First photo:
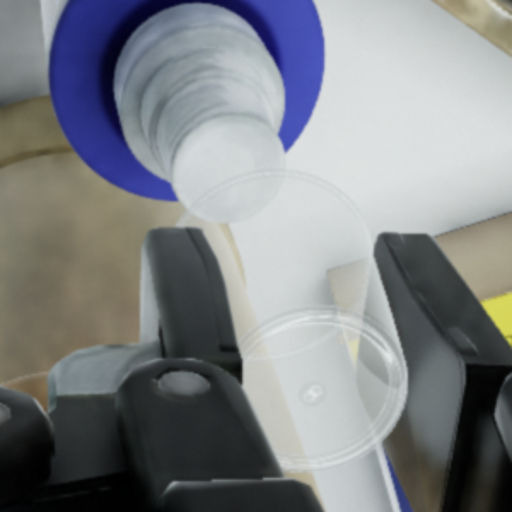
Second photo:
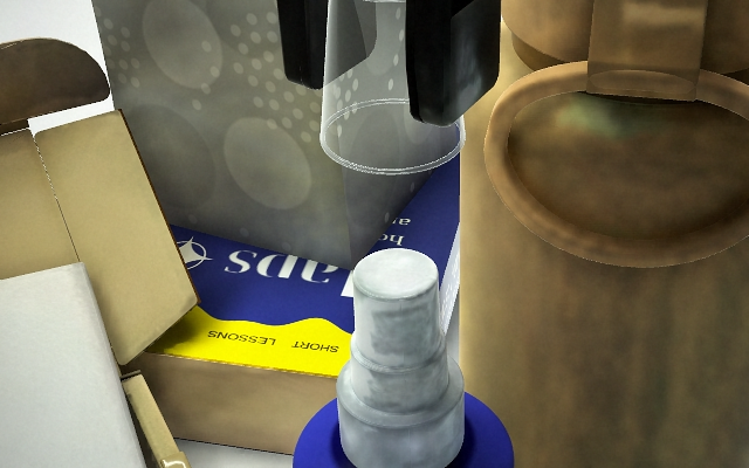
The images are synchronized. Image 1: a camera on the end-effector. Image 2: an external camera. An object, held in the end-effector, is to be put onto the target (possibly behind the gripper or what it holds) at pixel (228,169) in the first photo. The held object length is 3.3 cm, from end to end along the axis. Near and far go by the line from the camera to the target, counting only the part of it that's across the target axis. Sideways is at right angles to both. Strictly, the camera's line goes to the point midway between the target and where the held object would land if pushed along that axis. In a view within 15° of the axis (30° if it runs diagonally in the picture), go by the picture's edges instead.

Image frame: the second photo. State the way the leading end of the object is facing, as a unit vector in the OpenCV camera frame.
[0.02, 0.82, 0.57]
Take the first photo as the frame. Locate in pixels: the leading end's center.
[267, 267]
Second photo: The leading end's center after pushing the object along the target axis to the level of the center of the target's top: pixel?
[397, 265]
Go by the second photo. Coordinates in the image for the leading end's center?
[392, 136]
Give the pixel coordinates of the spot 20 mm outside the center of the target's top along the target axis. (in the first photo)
[249, 220]
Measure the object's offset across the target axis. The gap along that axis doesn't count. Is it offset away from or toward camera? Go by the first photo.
Away
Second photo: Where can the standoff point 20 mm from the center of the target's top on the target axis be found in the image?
[392, 190]
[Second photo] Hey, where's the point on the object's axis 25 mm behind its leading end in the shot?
[391, 13]
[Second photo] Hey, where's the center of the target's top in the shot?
[395, 272]
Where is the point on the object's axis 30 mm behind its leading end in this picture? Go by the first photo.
[308, 380]
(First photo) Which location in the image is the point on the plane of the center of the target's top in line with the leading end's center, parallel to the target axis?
[233, 184]
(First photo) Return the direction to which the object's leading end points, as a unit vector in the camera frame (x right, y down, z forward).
[0.00, -0.48, 0.88]
